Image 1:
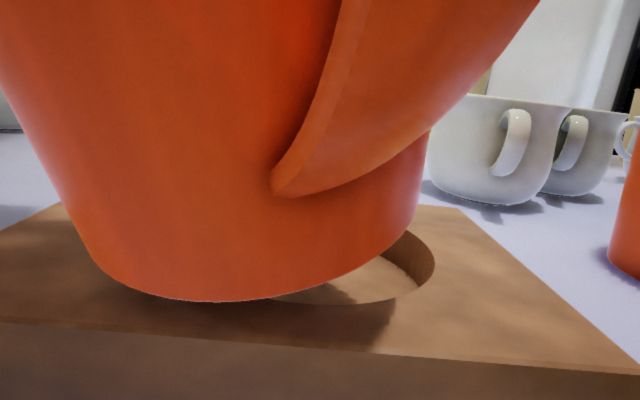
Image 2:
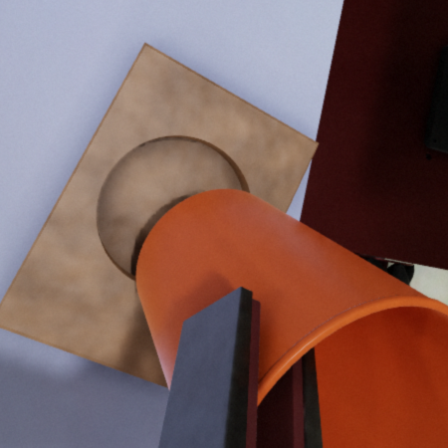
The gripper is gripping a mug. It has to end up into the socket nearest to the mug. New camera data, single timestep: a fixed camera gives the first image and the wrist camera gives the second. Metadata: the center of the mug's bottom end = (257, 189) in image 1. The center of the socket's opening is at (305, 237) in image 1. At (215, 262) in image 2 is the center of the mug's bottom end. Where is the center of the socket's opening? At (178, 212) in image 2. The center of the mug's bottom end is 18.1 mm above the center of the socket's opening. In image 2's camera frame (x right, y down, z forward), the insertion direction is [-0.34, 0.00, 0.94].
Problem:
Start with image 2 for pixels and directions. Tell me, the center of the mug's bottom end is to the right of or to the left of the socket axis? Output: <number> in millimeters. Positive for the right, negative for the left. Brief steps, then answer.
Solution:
Leading end at (215, 262), socket at (178, 212)
Gap along the axis ≈ 18.1 mm
Pushed straight in, it lands at (206, 255)
Its miss has a component of 28.0 px to the right
Scale that way ≈ 2.15 px/mm
Offset = 28.0 / 2.15 = 13.0 mm
Final answer: 13.0
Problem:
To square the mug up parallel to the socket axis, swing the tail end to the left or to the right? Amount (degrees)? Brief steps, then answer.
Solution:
Leading end at (215, 262)
50 mm back along its center line: (266, 326)
If it were straight, that would be at (248, 290)
The difference has a component of 19.9 px to the right
At about 2.79 px/mm, that's 19.9 / 2.79 = 7.1 mm
Its tail end leans asin(7.1 / 50) = 8° that way, so its leading end points to the left
Final answer: Left, 8°
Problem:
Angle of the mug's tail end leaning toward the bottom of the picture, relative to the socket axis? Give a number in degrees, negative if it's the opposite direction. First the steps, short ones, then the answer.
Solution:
Leading end at (215, 262)
50 mm back along its center line: (266, 326)
If it were straight, that would be at (248, 290)
The difference has a component of 39.1 px toward the bottom of the picture
At about 2.92 px/mm, that's 39.1 / 2.92 = 13.4 mm
Its tail end leans asin(13.4 / 50) = 16° that way, so its leading end points toward the top of the picture
Final answer: 16
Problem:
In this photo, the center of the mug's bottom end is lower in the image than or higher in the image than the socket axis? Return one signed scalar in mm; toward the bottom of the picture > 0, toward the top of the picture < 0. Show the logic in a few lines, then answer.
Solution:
Leading end at (215, 262), socket at (178, 212)
Gap along the axis ≈ 18.1 mm
Pushed straight in, it lands at (206, 255)
Its miss has a component of 44.1 px toward the bottom of the picture
Scale that way ≈ 2.16 px/mm
Offset = 44.1 / 2.16 = 20.4 mm
Final answer: 20.4
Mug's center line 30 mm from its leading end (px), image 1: (235, 43)
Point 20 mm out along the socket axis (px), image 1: (313, 167)
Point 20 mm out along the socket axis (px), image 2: (185, 217)
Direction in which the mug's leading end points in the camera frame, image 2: [-0.46, -0.26, 0.85]
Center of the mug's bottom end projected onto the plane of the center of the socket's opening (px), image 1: (252, 265)
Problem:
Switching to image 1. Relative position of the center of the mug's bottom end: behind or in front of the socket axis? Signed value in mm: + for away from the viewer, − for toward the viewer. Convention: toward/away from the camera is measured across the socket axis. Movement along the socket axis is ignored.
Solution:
-20.6
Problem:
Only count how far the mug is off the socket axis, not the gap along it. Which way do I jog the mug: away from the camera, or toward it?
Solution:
away
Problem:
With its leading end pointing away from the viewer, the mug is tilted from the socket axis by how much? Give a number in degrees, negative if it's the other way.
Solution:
14
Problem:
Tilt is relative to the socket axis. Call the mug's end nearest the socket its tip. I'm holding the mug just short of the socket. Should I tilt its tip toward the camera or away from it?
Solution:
Toward the camera.
